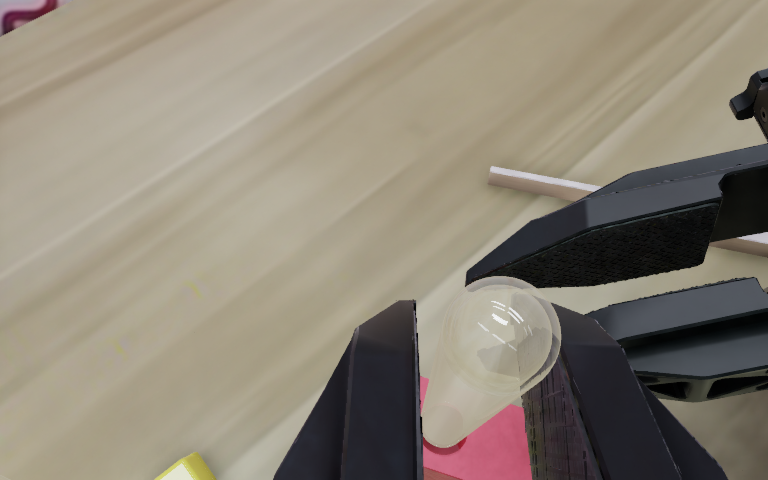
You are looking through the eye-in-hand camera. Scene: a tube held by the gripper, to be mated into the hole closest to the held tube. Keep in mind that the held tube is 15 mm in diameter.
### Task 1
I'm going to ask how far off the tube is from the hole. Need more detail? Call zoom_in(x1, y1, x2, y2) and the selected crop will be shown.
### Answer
zoom_in(300, 280, 500, 480)
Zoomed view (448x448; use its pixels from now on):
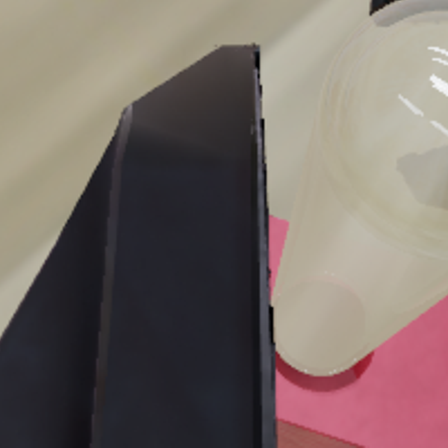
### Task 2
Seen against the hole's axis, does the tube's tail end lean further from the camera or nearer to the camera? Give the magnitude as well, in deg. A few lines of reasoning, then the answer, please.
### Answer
Bottom at (320, 321)
50 mm back along its center line: (341, 289)
If it were straight, that would be at (349, 186)
The difference has a component of 96.9 px nearer to the camera
At about 8.4 px/mm, that's 96.9 / 8.4 = 11.5 mm
Its tail end leans asin(11.5 / 50) = 13° that way, so its bottom points further from the camera
Answer: 13 deg nearer
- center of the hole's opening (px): (319, 335)
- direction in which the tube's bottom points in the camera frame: [0.04, 0.33, 0.94]
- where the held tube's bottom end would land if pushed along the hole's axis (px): (318, 330)
